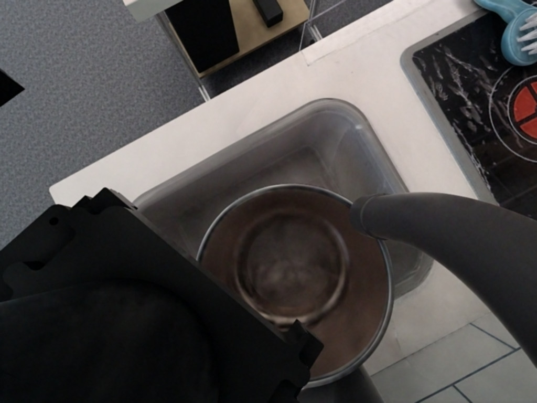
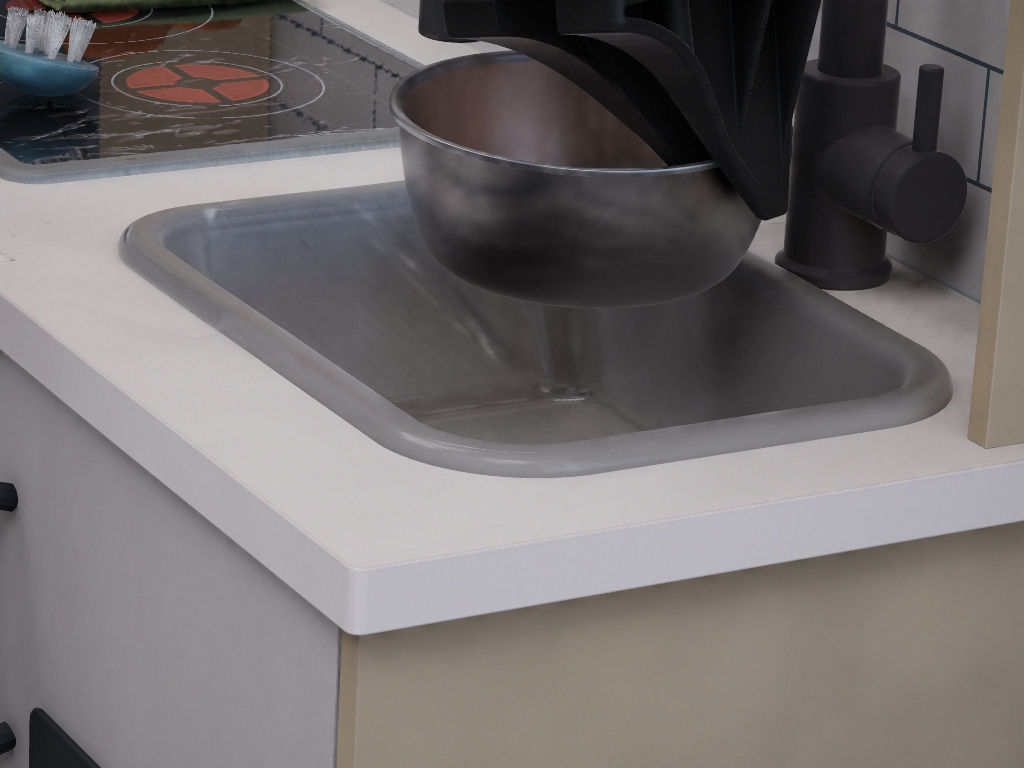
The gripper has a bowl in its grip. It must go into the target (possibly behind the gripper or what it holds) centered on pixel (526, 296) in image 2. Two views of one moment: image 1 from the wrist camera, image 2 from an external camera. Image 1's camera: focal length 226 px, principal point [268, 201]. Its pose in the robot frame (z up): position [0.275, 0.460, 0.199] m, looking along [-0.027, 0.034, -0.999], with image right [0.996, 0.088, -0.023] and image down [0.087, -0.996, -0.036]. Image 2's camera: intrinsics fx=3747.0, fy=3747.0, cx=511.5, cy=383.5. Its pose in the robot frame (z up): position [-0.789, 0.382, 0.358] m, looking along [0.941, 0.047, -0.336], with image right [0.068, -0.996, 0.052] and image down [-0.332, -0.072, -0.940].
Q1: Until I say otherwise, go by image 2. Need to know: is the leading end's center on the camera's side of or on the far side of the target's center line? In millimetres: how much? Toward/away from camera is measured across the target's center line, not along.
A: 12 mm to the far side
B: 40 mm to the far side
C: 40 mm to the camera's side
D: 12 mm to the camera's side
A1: A

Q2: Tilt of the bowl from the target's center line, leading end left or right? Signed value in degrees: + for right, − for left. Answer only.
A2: +1

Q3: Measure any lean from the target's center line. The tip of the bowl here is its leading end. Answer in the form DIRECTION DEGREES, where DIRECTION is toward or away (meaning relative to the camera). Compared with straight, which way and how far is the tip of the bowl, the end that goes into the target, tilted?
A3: away 2

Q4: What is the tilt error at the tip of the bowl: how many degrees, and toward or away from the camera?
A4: 2° away from the camera
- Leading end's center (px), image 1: [288, 264]
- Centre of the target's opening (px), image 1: [273, 242]
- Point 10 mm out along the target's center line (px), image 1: [273, 243]
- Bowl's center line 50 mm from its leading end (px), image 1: [291, 284]
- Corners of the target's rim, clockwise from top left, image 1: [115, 219], [342, 96], [438, 266], [202, 392]
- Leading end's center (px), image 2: [583, 262]
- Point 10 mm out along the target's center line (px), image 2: [528, 264]
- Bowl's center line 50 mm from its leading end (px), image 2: [590, 104]
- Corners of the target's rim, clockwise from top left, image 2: [123, 219], [574, 169], [967, 381], [465, 456]
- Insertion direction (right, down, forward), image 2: [-0.05, 0.94, 0.34]
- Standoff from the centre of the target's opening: 8 mm
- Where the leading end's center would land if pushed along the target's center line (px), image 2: [581, 286]
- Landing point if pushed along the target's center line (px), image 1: [287, 262]

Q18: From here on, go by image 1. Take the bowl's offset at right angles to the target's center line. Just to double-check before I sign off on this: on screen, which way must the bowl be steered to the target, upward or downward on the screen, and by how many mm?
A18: Upward, 17 mm

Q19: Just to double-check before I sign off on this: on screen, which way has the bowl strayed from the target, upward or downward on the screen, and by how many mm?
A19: Downward, 17 mm

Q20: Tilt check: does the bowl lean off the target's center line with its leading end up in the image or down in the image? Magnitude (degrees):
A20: Down, 1°

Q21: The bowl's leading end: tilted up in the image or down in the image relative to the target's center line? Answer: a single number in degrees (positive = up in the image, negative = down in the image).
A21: -1
